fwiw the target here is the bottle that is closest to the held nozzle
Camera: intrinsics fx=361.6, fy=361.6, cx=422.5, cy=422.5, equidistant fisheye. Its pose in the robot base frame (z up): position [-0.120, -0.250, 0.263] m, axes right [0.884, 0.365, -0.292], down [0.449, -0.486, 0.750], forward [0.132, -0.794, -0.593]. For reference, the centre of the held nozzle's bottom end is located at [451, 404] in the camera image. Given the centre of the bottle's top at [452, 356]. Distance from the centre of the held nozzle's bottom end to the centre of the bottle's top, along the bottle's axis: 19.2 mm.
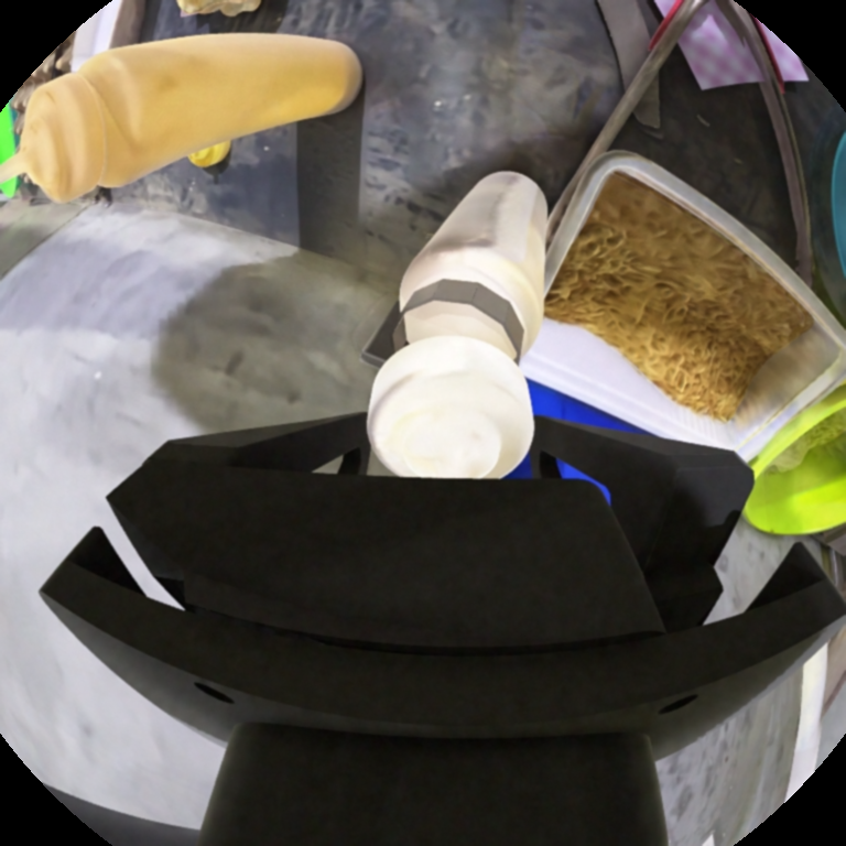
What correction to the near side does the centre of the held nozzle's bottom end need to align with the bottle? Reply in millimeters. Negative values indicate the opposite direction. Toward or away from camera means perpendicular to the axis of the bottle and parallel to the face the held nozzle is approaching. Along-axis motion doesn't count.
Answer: +3.6
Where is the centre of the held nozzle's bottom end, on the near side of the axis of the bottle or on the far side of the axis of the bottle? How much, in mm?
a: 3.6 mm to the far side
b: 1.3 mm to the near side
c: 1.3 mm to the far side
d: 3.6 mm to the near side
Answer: a
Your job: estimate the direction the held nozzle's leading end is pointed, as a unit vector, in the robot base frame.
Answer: [-0.19, -0.16, -0.97]
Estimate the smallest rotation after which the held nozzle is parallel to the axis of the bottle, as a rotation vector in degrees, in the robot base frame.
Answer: [10, -11, 0]
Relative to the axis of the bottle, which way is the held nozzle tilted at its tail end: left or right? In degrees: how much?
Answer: Right, 13°
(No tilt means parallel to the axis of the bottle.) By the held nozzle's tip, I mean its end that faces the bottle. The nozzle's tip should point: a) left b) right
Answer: b
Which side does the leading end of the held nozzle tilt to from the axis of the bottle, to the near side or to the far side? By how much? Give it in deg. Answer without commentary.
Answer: Far side, 7°
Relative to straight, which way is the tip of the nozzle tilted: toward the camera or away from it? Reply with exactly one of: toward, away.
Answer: away
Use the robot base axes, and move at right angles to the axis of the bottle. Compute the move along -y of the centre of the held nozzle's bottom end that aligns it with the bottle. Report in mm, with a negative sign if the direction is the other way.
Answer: -2.5
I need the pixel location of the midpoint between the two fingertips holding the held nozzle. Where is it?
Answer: [450, 431]
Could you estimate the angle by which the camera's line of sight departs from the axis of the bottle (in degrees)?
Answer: 42°
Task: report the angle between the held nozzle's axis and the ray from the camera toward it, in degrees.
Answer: 44°
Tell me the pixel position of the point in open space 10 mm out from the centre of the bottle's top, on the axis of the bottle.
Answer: [446, 373]
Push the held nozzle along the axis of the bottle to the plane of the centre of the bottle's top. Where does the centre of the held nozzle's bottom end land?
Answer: [463, 367]
